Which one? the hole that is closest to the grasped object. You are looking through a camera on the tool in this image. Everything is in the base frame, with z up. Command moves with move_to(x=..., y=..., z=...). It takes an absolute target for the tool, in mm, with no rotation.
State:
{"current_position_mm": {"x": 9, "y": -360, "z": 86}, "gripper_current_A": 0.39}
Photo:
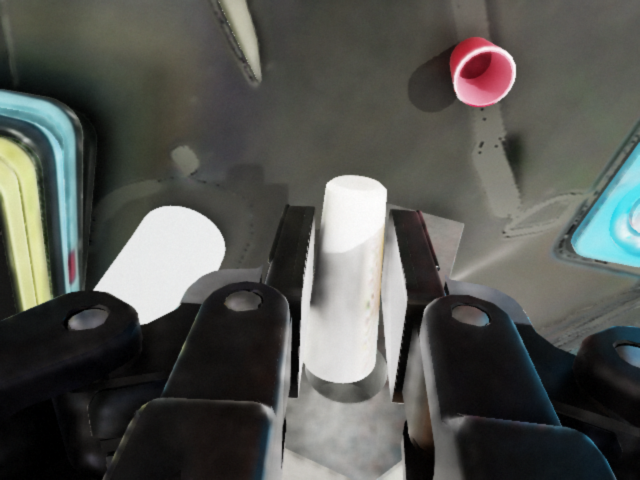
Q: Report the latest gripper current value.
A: 0.39 A
